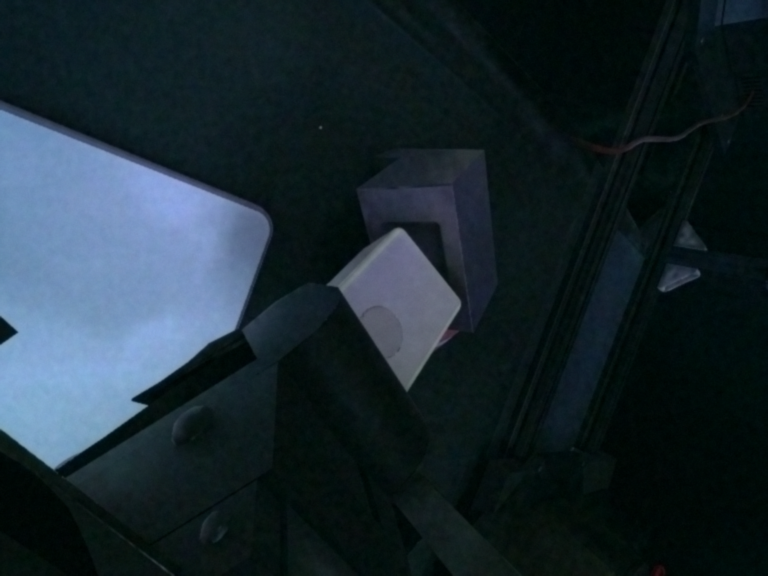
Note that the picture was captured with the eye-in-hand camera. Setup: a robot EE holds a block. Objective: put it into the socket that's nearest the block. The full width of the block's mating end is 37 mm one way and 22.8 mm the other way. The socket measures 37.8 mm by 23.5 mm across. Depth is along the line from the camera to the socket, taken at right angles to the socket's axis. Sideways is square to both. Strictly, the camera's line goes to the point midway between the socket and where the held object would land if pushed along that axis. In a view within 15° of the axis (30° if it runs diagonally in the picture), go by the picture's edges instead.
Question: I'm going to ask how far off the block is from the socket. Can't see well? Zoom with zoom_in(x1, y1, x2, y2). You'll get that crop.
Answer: zoom_in(340, 180, 510, 350)
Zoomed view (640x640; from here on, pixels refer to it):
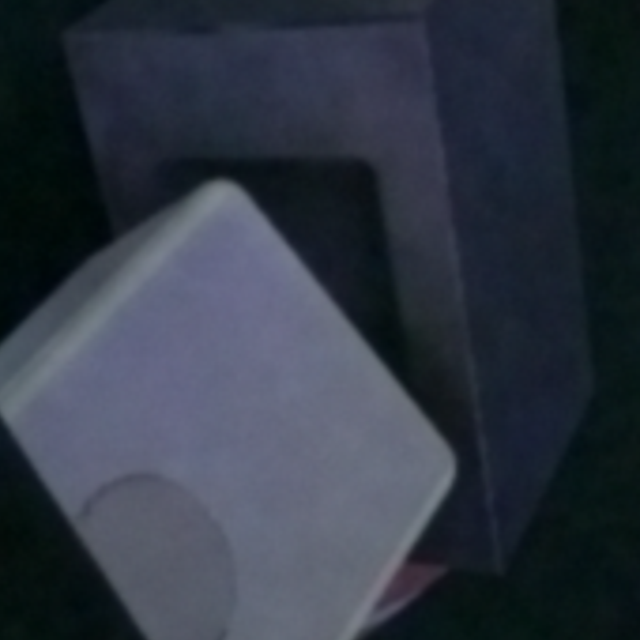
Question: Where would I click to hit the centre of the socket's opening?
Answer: x=292, y=331
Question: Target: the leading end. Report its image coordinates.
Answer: x=280, y=352
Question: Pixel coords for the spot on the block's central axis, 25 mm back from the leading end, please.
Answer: x=143, y=514
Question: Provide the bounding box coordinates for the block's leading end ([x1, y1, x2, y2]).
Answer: [104, 164, 470, 512]
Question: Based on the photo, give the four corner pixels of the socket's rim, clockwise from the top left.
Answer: x=149, y=159, x=372, y=155, x=429, y=496, x=226, y=476
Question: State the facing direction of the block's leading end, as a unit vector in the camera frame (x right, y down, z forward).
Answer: [0.53, -0.59, 0.60]
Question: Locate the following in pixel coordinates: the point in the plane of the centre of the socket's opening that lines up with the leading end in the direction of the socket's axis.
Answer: x=297, y=331
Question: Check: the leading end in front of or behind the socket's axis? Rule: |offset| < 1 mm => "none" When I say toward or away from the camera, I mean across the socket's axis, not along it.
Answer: none
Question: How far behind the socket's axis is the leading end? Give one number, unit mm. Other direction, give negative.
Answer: -0.3
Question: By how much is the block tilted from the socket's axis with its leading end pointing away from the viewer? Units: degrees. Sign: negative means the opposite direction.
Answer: -8
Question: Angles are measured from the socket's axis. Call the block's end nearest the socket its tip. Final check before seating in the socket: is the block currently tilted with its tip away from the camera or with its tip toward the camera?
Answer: It is tilted with its tip 8° toward the camera.
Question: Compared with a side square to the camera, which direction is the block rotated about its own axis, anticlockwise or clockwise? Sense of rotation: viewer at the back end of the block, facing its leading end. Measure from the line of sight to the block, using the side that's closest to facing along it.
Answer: Clockwise
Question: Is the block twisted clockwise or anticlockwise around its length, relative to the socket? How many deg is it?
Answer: Anticlockwise, 29 deg
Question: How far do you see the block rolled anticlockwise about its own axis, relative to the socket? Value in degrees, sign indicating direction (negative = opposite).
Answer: 29
